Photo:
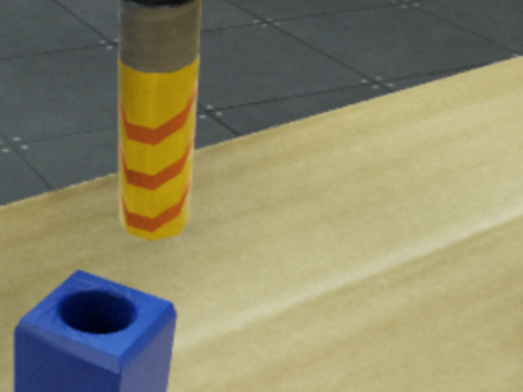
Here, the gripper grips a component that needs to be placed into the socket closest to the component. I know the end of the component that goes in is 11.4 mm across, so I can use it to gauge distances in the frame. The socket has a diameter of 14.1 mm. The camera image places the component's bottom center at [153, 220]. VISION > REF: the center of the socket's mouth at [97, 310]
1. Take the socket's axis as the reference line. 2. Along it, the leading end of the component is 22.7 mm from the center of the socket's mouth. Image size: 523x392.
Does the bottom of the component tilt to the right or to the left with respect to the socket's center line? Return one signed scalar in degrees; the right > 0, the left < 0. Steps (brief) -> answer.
Bottom at [153, 220]
30 mm back along its center line: [158, 61]
If it were straight, that would be at [172, 49]
The difference has a component of 13.3 px to the left
At about 6.52 px/mm, that's 13.3 / 6.52 = 2.0 mm
Its top leans asin(2.0 / 30) = 4° that way, so its bottom points to the right
Final answer: 4

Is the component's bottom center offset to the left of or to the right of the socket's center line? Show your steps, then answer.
Bottom at [153, 220], socket at [97, 310]
Gap along the axis ≈ 22.7 mm
Pushed straight in, it lands at [142, 324]
Its miss has a component of 46.5 px to the right
Scale that way ≈ 5.16 px/mm
Offset = 46.5 / 5.16 = 9.0 mm
Final answer: Right

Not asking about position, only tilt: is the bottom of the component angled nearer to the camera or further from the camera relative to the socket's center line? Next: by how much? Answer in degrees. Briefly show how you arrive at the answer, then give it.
Bottom at [153, 220]
30 mm back along its center line: [158, 61]
If it were straight, that would be at [172, 49]
The difference has a component of 9.7 px nearer to the camera
At about 2.29 px/mm, that's 9.7 / 2.29 = 4.2 mm
Its top leans asin(4.2 / 30) = 8° that way, so its bottom points further from the camera
Final answer: Further, 8°

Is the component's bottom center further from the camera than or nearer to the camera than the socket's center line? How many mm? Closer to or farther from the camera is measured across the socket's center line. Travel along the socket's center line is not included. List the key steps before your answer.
Bottom at [153, 220], socket at [97, 310]
Gap along the axis ≈ 22.7 mm
Pushed straight in, it lands at [142, 324]
Its miss has a component of 11.2 px nearer to the camera
Scale that way ≈ 2.94 px/mm
Offset = 11.2 / 2.94 = 3.8 mm
Final answer: Nearer, 3.8 mm
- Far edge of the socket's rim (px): [99, 289]
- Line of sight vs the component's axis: 53°
